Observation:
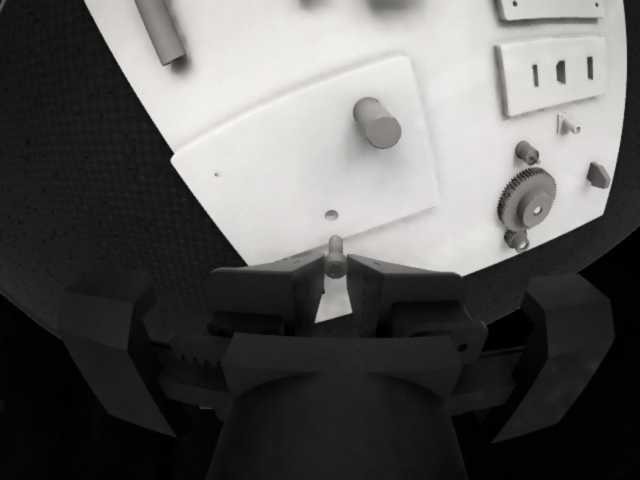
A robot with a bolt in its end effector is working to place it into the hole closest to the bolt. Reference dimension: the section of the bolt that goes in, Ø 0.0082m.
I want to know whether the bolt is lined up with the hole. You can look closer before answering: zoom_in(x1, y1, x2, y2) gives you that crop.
zoom_in(250, 190, 370, 310)
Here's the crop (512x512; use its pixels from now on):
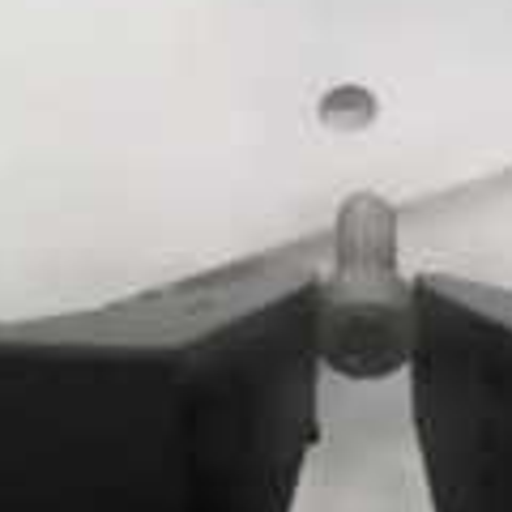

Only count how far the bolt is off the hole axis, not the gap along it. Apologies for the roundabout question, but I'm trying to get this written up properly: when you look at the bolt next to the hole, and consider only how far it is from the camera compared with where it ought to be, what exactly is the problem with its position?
It's too far from the camera

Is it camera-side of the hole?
No.

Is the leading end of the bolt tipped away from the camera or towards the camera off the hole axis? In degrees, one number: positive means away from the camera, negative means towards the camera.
8

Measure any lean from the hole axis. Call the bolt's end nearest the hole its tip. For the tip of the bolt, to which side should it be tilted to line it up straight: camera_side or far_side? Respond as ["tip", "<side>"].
["tip", "camera_side"]

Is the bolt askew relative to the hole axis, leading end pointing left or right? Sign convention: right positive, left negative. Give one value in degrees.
5

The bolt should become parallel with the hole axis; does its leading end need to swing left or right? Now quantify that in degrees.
5° left
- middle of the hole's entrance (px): (347, 110)
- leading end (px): (366, 216)
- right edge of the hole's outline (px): (376, 105)
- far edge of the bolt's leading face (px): (369, 240)
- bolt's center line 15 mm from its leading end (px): (365, 278)
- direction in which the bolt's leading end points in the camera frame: [0.05, -0.55, 0.84]
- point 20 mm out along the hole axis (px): (361, 191)
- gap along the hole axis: 23.3 mm
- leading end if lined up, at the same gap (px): (363, 206)
